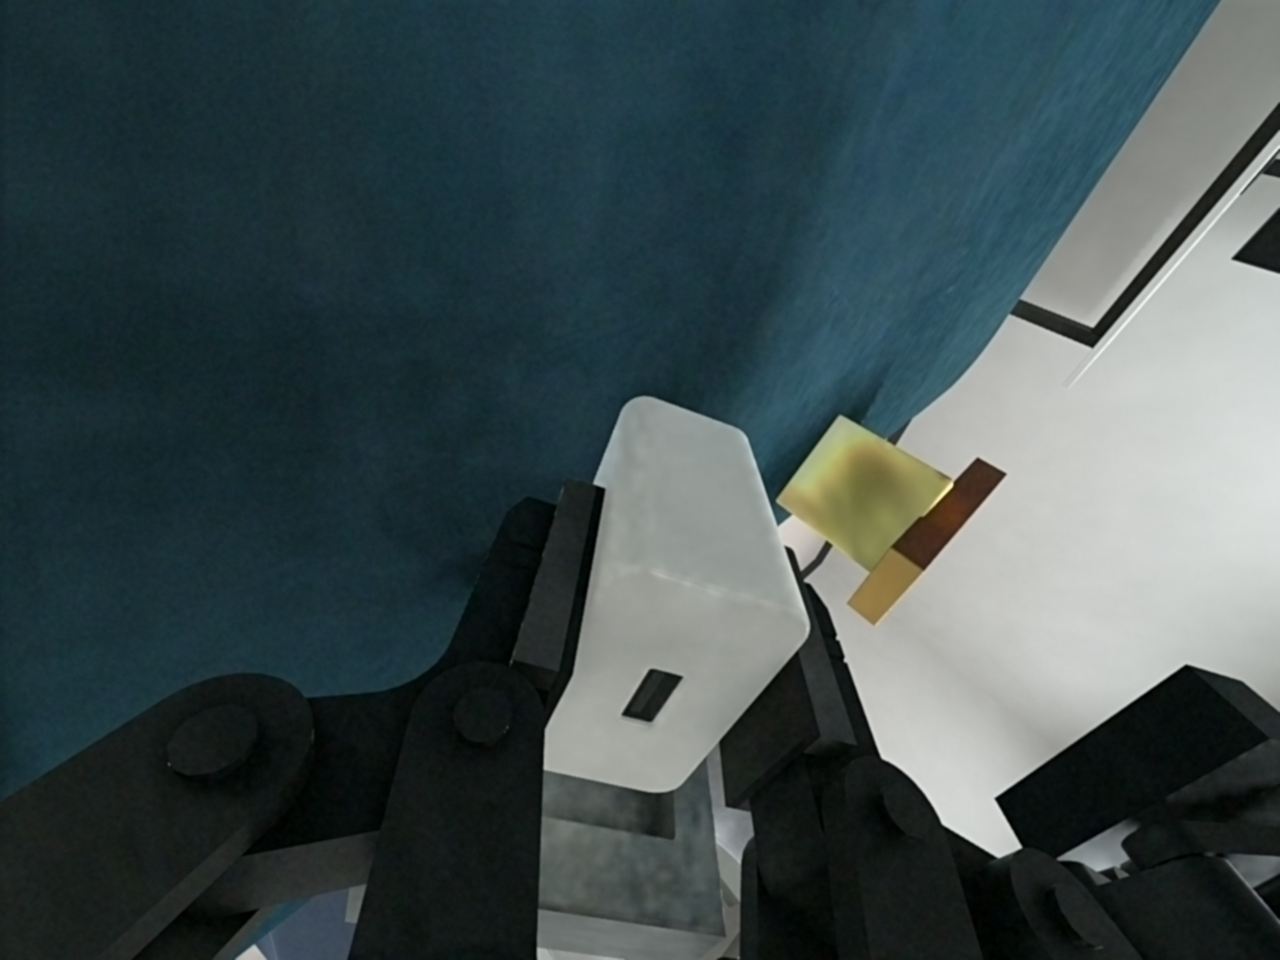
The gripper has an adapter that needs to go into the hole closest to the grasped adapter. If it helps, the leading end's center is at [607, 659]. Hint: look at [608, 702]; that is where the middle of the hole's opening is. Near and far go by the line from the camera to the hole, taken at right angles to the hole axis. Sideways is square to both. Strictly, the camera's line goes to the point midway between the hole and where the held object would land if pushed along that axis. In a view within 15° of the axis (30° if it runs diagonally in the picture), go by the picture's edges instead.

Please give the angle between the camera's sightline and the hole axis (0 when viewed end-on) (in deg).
37
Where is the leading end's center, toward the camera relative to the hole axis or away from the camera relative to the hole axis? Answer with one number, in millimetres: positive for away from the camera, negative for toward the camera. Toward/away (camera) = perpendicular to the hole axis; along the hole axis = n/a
-5.5
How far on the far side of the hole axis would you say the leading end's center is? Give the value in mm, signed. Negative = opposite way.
-5.5
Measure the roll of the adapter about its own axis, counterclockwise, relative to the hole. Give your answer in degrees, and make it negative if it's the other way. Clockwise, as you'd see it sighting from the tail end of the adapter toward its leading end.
0
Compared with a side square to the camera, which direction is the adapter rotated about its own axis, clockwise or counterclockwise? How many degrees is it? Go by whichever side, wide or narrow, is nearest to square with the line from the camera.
19 degrees counterclockwise
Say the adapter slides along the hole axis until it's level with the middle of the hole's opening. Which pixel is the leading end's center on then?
[581, 710]
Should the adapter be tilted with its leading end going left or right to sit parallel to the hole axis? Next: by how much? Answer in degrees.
1 degree right
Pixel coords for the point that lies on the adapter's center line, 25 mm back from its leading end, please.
[649, 581]
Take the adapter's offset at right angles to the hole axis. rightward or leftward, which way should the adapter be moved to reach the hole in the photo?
rightward
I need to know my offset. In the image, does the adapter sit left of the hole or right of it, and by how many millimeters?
Left of it, 4.9 mm
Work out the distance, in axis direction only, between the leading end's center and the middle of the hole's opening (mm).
19.2
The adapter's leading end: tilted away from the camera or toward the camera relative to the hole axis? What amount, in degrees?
1 degree away
